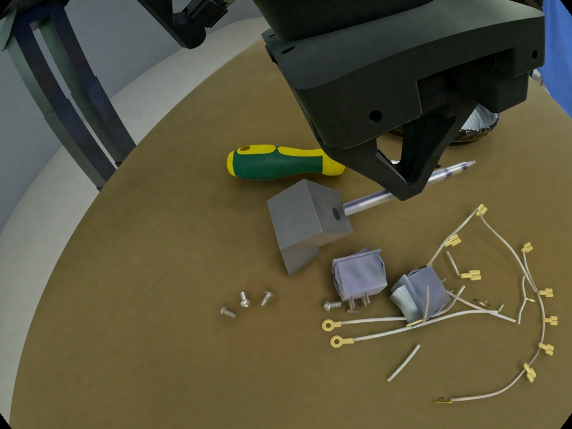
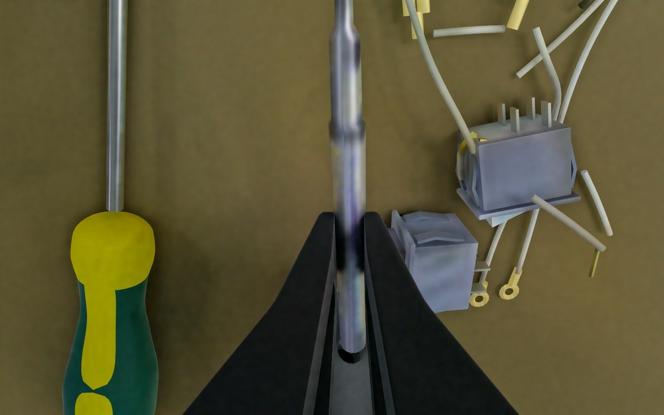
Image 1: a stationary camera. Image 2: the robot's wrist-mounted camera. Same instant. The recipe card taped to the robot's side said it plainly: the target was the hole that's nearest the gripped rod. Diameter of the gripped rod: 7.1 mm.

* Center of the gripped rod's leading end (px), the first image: (343, 210)
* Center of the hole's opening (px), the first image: (336, 213)
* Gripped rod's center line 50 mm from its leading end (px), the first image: (421, 182)
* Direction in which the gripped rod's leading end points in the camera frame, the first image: [-0.93, 0.33, 0.16]
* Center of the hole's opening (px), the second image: (351, 348)
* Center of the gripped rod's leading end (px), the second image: (353, 343)
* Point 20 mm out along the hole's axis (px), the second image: (364, 330)
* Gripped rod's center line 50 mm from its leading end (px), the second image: (349, 202)
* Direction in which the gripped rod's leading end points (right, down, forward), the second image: [0.05, 0.79, 0.61]
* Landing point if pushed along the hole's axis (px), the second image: (350, 347)
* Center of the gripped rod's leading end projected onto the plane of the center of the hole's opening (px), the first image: (336, 213)
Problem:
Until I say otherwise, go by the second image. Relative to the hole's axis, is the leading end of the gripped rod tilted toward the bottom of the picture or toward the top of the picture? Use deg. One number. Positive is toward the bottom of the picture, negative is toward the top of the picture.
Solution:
+22
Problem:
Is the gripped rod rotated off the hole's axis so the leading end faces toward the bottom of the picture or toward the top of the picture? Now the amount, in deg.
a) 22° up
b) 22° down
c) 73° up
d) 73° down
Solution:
b
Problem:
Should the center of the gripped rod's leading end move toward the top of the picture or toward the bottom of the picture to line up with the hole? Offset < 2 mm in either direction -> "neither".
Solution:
neither
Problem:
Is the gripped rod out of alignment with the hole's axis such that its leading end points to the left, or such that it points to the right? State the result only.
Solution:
Right
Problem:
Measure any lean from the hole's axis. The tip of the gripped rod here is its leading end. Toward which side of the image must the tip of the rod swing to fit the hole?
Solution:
Left
